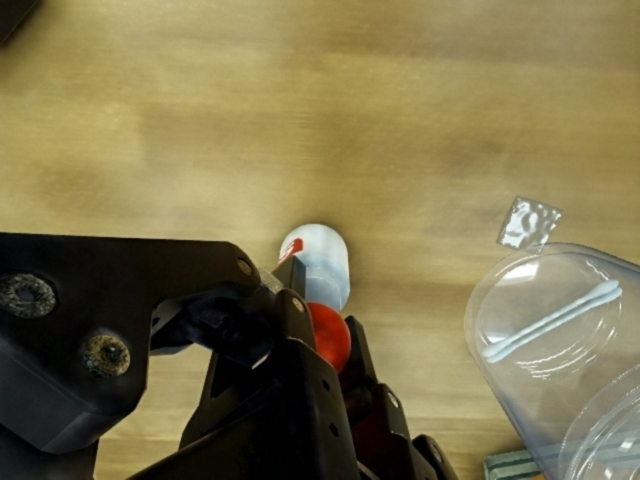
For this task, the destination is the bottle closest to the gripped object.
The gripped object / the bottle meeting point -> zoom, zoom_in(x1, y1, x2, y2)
zoom_in(250, 250, 400, 400)
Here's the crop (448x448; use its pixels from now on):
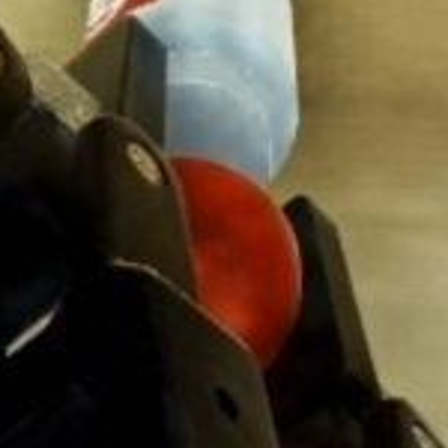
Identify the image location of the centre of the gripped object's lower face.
(172, 266)
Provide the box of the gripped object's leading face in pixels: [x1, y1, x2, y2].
[44, 153, 298, 370]
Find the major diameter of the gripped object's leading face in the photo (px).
254 px
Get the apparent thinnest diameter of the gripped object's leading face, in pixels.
216 px
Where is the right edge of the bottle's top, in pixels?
(272, 164)
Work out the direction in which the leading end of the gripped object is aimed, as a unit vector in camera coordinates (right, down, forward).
[-0.02, -0.32, 0.95]
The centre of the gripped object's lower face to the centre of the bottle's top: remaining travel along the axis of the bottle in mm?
12 mm
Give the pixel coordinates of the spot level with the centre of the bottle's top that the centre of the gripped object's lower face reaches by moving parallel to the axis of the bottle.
(175, 208)
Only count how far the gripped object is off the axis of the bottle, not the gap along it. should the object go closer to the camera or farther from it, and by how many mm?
closer to the camera, 7 mm
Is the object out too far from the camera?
Yes
